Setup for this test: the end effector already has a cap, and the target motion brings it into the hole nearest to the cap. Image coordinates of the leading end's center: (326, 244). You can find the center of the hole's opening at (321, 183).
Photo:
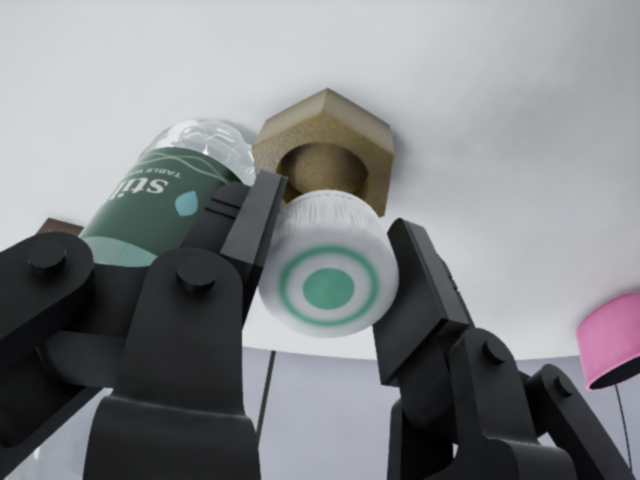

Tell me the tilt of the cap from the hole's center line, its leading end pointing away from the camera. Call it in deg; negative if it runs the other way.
20
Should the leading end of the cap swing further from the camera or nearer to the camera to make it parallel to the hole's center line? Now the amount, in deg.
nearer, 20°
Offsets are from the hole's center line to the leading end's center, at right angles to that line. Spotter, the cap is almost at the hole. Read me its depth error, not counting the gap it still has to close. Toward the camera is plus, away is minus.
+9.3 mm
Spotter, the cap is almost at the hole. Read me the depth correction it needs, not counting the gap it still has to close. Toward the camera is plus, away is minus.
-9.3 mm
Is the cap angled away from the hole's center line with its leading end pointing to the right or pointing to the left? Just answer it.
left
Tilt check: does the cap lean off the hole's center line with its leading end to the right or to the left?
left
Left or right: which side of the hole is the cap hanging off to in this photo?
right
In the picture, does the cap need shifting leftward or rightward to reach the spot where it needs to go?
It needs shifting leftward.
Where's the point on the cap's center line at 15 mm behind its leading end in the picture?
(328, 277)
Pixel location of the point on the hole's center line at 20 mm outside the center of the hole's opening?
(315, 221)
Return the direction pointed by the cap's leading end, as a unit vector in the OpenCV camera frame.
[-0.01, -0.47, 0.88]
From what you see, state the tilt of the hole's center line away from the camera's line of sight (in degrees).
37°
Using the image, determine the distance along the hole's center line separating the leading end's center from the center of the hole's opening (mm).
37.6 mm
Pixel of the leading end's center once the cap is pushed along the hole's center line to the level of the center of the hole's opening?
(336, 163)
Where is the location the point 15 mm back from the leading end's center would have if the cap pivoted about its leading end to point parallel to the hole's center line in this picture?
(321, 292)
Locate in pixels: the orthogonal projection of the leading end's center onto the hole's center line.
(308, 264)
